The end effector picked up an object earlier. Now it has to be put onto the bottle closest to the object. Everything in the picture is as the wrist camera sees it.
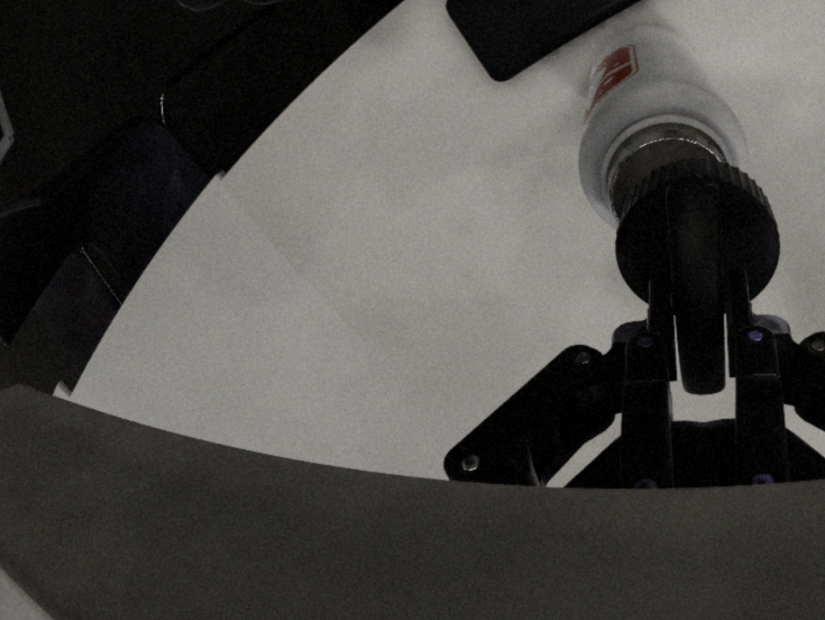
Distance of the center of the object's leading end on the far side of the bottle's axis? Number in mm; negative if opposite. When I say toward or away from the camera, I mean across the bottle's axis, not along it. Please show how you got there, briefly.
Leading end at (697, 227), bottle at (670, 195)
Gap along the axis ≈ 17.8 mm
Pushed straight on, it lands at (692, 209)
Its miss has a component of 18.6 px away from the camera
Scale that way ≈ 1.9 px/mm
Offset = 18.6 / 1.9 = 9.8 mm
=> 9.8
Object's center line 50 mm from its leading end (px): (698, 294)
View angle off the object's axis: 30°
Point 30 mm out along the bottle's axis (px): (677, 226)
